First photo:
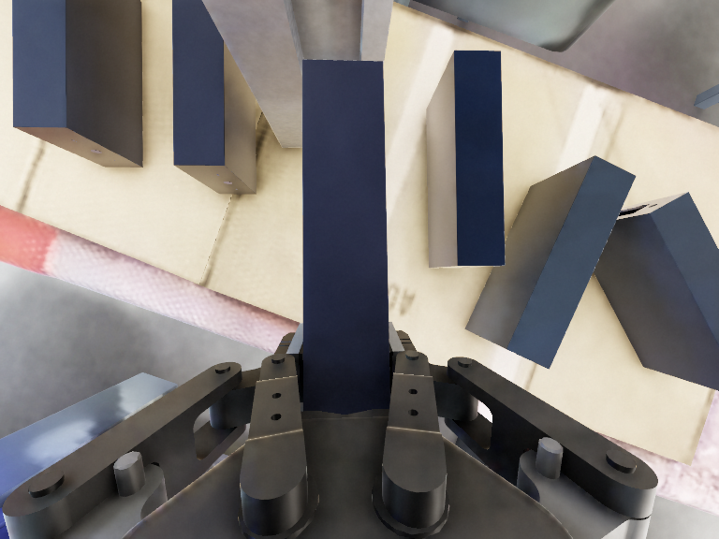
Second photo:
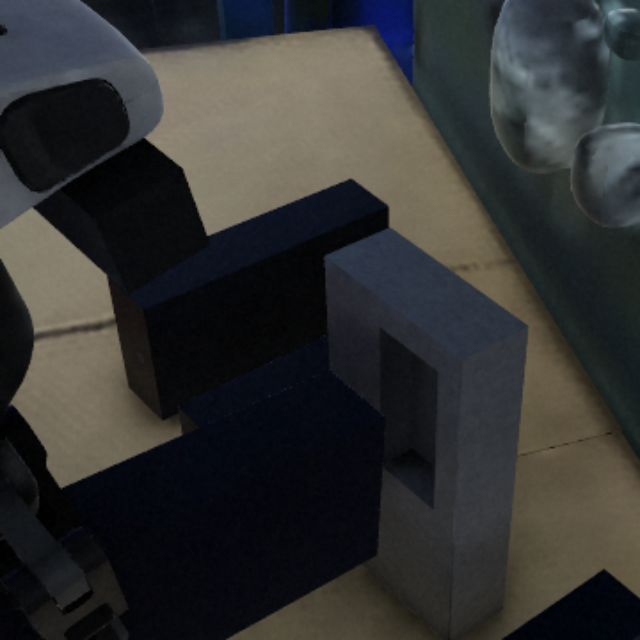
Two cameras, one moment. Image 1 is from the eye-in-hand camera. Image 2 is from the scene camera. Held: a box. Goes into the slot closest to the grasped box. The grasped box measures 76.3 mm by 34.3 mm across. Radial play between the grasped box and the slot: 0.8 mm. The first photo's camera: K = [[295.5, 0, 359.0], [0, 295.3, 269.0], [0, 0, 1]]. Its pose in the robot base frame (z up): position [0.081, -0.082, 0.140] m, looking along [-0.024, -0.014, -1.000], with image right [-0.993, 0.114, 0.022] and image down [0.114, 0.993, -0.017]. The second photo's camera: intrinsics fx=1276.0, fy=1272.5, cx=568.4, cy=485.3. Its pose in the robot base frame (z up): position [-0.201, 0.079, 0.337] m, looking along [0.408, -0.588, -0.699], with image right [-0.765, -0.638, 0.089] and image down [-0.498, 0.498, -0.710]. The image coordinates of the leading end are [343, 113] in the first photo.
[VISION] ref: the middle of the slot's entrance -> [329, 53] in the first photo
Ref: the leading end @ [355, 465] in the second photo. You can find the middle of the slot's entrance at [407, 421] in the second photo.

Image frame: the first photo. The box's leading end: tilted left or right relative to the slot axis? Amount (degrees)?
0°
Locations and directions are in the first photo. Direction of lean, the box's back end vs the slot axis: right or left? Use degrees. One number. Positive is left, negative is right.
0
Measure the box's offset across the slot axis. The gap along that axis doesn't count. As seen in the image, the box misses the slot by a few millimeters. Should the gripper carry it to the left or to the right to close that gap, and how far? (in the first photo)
To the left, 7 mm
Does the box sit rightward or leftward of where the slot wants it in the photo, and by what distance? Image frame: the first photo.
Rightward, 7 mm
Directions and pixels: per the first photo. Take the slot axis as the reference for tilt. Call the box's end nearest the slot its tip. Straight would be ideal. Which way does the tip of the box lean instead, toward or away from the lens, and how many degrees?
Away from the lens, 3°
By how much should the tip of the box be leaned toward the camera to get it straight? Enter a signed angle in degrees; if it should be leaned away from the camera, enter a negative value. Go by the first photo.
3°
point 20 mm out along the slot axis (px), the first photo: [329, 89]
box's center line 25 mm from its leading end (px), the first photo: [343, 157]
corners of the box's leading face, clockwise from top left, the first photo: [301, 58], [383, 60], [368, 146], [318, 146]
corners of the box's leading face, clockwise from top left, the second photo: [330, 369], [386, 417], [378, 555], [327, 508]
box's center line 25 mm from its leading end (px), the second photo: [303, 491]
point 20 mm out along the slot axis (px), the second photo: [369, 442]
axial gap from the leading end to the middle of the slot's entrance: 33 mm
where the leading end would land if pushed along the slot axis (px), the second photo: [419, 430]
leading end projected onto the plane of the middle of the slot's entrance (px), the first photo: [342, 53]
